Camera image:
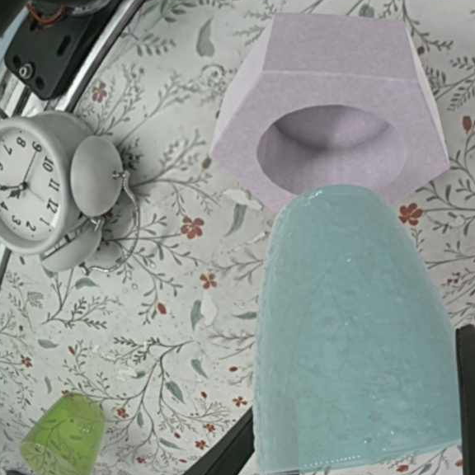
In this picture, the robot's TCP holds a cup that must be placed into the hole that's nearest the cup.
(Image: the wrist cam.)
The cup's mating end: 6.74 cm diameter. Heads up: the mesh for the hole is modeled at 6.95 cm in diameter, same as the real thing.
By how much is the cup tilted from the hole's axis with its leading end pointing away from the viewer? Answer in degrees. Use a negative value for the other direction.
7.3

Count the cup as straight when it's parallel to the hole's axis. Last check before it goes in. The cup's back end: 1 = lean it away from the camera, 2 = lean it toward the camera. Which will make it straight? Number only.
1

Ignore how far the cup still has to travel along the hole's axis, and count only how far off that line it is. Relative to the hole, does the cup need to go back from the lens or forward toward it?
Forward toward the lens, 6.4 mm.

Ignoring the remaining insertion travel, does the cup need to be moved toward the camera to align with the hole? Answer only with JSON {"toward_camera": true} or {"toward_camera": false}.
{"toward_camera": true}

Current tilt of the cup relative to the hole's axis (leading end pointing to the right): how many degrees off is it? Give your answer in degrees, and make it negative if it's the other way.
-8.0

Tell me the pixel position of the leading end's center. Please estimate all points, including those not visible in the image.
(332, 223)

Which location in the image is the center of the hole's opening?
(331, 159)

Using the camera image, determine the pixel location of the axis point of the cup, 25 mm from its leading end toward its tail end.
(341, 272)

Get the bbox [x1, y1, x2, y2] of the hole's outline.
[257, 104, 405, 200]

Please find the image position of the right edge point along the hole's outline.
(405, 161)

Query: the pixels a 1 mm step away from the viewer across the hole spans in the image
1.4

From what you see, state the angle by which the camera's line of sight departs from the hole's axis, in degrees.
50.3

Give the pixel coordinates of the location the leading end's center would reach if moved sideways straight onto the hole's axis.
(330, 216)

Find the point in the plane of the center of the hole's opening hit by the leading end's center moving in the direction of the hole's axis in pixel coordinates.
(333, 167)

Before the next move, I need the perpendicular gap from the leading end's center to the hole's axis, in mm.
6.4
